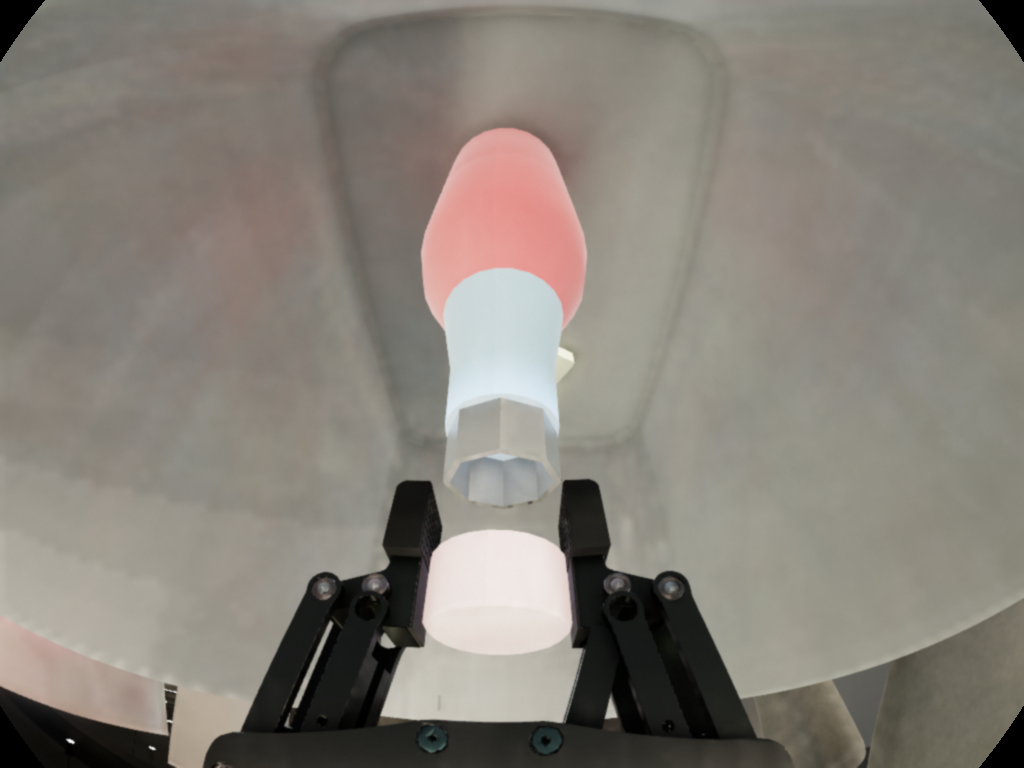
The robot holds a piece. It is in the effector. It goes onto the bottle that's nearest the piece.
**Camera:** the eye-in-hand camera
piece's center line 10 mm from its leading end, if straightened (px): (498, 611)
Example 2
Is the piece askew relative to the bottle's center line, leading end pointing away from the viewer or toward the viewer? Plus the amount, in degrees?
away, 12°
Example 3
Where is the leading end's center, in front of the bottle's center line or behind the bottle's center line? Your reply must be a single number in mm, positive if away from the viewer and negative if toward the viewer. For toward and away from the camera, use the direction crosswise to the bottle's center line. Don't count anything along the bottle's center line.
14.4
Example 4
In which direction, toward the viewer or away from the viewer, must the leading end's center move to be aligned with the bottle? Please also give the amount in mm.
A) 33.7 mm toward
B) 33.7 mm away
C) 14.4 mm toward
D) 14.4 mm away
C
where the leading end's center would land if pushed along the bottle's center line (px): (498, 513)
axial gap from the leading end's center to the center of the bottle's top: 13.9 mm
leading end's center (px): (498, 568)
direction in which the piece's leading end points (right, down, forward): [0.00, -0.56, 0.83]
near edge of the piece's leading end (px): (498, 529)
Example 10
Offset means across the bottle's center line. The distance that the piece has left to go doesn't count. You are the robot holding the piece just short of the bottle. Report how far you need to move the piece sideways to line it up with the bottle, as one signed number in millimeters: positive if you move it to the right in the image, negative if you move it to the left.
+0.6 mm
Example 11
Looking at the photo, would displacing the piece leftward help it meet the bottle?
No
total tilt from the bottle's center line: 12°
